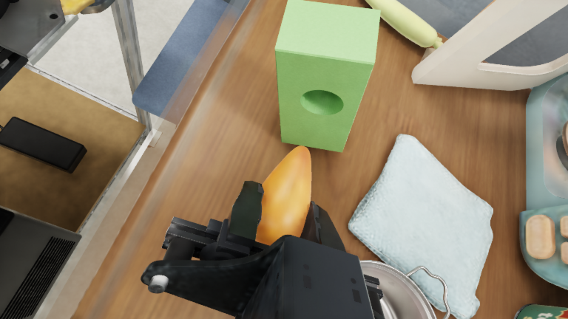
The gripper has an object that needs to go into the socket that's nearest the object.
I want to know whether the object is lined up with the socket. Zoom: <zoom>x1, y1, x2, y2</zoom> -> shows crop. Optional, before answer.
<zoom>200, 40, 440, 280</zoom>
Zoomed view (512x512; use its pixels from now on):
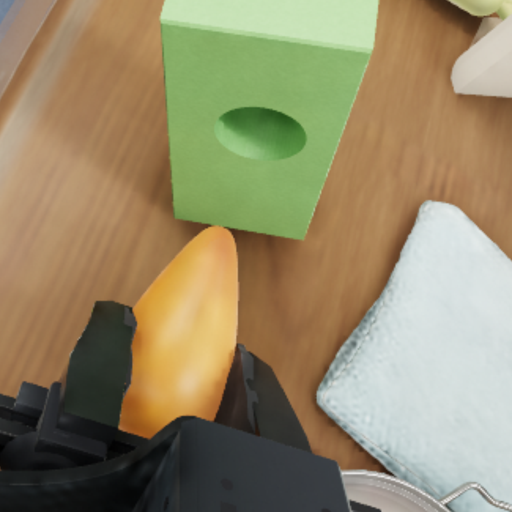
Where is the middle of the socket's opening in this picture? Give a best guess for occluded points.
[259, 135]
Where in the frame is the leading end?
[222, 227]
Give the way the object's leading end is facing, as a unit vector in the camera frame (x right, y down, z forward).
[0.36, -0.92, 0.18]
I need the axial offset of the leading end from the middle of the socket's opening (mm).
25.1
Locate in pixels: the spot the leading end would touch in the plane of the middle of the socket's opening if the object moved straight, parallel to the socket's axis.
[238, 147]
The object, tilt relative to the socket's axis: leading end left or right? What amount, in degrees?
10° right
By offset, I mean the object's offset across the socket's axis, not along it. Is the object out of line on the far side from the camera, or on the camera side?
On the far side from the camera, 8.0 mm.
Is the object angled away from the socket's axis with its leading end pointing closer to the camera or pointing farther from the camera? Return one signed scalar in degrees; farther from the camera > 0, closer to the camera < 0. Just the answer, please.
-11
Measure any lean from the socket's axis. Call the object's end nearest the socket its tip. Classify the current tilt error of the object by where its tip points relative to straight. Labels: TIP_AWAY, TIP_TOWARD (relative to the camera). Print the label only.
TIP_TOWARD
